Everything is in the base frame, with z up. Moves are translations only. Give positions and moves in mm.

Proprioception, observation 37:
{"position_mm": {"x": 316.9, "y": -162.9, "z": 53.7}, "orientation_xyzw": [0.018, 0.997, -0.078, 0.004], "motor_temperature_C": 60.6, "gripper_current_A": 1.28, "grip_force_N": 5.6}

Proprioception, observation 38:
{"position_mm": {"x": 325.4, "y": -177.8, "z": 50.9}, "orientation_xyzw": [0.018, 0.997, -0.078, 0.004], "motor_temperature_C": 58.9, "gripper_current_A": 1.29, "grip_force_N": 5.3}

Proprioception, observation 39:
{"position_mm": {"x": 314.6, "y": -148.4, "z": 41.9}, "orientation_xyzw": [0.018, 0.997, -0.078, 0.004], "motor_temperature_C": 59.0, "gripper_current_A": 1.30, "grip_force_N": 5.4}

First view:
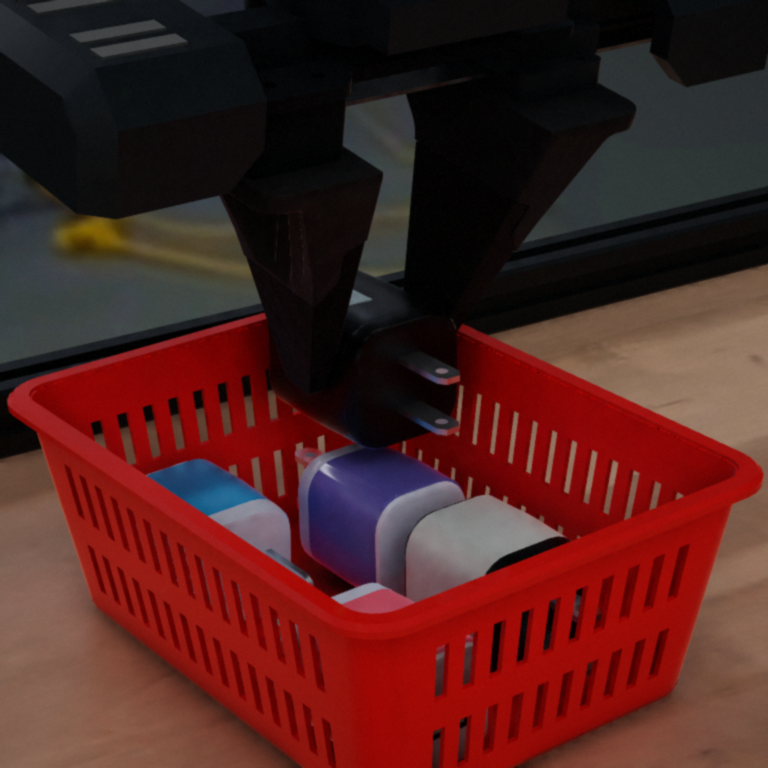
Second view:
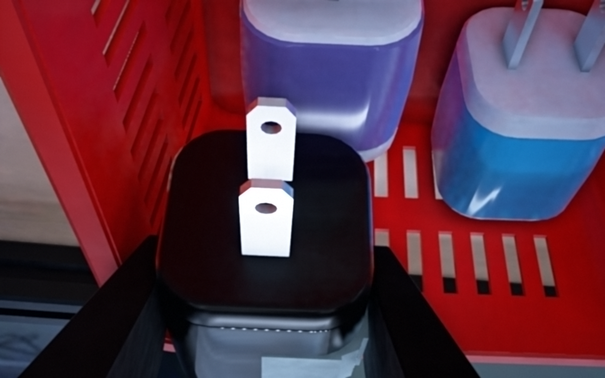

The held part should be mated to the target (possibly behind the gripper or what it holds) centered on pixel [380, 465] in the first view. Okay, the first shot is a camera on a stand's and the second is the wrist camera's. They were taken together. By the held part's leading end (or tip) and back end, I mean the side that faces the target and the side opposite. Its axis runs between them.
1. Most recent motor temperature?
59.0 C

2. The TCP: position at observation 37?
{"x": 316.9, "y": -162.9, "z": 53.7}
